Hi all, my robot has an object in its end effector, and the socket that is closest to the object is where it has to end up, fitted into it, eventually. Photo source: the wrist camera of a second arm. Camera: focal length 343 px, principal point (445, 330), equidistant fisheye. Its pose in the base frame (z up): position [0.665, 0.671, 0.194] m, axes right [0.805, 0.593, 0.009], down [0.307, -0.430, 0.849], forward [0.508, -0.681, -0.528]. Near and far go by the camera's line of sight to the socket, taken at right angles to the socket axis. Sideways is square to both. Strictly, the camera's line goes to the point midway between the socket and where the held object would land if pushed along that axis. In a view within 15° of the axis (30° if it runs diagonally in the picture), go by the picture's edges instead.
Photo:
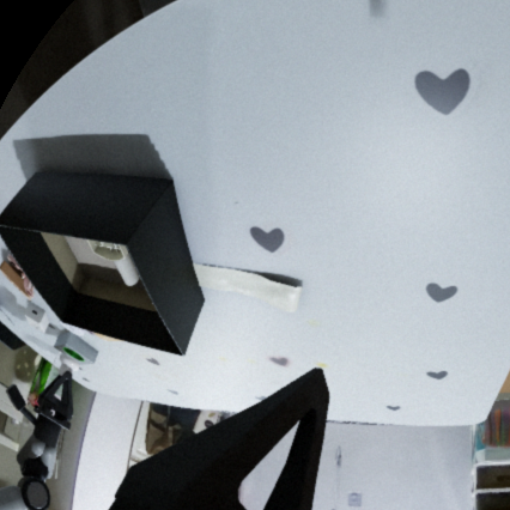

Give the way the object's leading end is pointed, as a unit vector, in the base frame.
[0.01, -0.01, -1.00]

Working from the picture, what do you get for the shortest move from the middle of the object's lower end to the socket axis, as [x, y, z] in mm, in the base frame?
[2.0, -2.4, 0.0]
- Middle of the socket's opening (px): (73, 354)
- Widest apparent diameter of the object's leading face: 23 px
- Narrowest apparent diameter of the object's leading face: 5 px
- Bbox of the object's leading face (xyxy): [60, 353, 79, 366]
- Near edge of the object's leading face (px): (71, 357)
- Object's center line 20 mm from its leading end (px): (66, 369)
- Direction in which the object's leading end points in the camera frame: [-0.01, -0.84, 0.54]
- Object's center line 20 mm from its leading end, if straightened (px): (66, 369)
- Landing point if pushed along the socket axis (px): (72, 353)
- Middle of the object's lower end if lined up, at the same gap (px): (71, 360)
